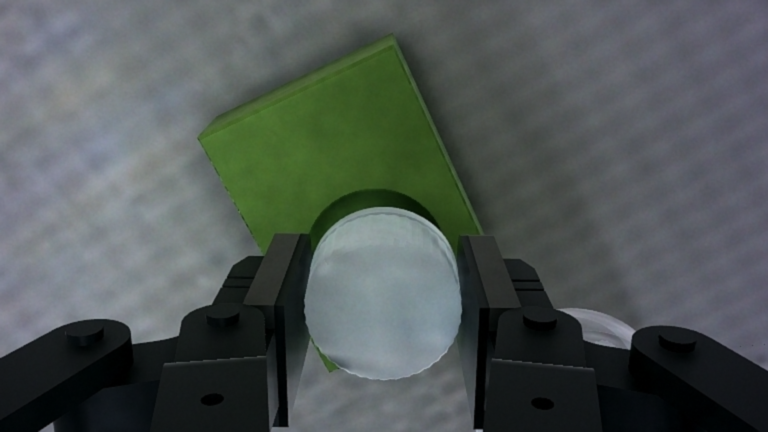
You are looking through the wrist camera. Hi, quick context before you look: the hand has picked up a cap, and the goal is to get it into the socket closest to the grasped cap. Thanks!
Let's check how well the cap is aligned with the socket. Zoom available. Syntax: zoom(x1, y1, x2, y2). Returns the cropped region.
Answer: zoom(200, 0, 570, 370)
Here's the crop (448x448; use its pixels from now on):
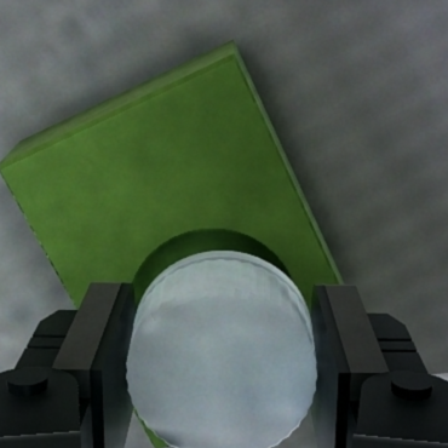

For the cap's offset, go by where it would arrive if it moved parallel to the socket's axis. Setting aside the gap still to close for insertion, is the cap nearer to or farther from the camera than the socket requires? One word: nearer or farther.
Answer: nearer

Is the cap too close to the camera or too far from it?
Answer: Too close

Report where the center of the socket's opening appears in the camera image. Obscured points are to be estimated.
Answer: [212, 310]

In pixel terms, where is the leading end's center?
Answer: [222, 335]

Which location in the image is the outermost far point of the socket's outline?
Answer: [211, 387]

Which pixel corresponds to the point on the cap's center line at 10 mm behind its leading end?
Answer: [221, 361]

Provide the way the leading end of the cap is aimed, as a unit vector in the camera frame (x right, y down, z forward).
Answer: [0.03, -0.35, 0.94]

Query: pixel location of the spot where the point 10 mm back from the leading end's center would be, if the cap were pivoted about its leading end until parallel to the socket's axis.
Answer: [222, 361]

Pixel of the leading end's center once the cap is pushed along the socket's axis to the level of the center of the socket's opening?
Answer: [223, 263]
